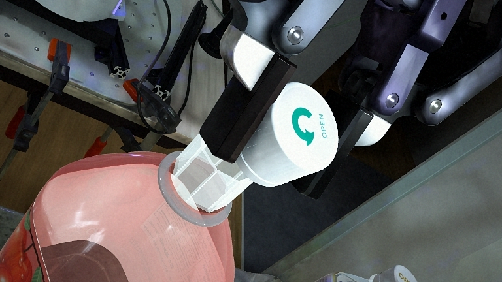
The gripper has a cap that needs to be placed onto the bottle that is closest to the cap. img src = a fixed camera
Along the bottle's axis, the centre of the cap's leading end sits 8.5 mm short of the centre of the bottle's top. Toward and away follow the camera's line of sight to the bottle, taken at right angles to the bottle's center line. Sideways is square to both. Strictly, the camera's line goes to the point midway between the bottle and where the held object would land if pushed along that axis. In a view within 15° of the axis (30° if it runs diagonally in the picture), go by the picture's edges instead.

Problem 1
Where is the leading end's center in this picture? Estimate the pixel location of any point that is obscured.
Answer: (263, 143)
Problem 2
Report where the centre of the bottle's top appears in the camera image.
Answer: (230, 153)
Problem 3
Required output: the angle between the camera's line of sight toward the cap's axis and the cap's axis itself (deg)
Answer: 43 degrees
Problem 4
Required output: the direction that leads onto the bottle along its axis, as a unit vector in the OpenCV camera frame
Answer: [-0.60, 0.57, 0.55]
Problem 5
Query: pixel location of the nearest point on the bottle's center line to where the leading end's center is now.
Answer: (244, 139)
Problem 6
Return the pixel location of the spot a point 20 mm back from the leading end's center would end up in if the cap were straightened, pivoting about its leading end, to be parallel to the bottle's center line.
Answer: (300, 110)
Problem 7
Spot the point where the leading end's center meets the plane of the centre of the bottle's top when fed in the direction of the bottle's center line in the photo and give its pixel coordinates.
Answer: (249, 156)
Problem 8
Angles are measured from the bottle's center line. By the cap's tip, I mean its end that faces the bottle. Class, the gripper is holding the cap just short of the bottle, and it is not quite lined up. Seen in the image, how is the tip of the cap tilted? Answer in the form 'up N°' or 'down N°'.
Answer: up 13°
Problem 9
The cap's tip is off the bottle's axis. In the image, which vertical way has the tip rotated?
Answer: Up
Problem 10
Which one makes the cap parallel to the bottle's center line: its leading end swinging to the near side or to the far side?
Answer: Near side
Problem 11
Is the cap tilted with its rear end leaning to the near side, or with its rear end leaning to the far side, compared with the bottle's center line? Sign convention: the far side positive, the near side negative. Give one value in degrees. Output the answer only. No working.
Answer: -16
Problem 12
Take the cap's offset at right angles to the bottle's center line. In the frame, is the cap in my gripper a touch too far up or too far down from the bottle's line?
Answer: down
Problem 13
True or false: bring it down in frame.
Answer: False
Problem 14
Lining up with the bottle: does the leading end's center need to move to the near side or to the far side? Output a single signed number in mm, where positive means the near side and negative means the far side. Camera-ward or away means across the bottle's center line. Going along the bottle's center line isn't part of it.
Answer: 7.0
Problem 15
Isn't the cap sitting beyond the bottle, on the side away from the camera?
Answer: Yes
